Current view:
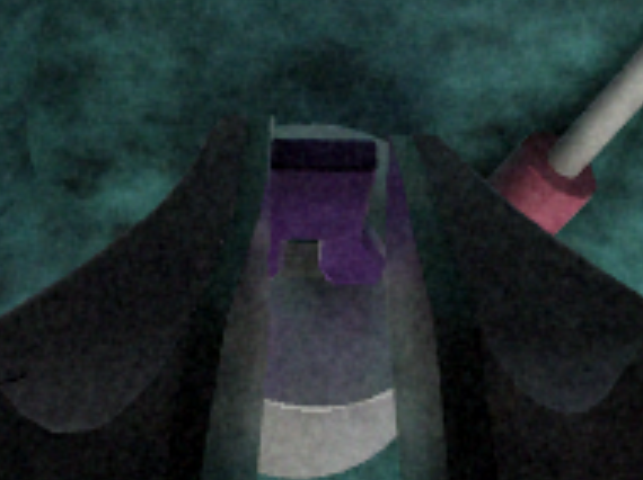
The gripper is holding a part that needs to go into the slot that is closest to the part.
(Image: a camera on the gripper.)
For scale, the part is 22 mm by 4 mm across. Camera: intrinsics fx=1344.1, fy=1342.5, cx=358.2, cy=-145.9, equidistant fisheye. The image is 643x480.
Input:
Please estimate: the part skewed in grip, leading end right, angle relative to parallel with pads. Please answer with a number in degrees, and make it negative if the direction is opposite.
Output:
-4
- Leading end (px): [299, 272]
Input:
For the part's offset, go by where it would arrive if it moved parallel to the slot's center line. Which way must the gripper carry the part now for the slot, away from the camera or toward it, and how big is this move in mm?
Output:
Away from the camera, 2.4 mm.
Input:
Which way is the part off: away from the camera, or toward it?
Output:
toward
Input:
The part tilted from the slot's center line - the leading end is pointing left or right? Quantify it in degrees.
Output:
Right, 1°
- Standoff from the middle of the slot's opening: 0.5 mm
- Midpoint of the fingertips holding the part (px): [311, 99]
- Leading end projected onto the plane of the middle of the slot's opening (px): [299, 274]
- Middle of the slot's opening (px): [314, 260]
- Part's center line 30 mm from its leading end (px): [311, 179]
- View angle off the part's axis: 21°
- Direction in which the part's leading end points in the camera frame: [-0.08, 0.63, 0.77]
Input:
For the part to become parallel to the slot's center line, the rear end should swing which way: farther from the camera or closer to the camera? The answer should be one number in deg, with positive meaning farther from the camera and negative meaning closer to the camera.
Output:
-1
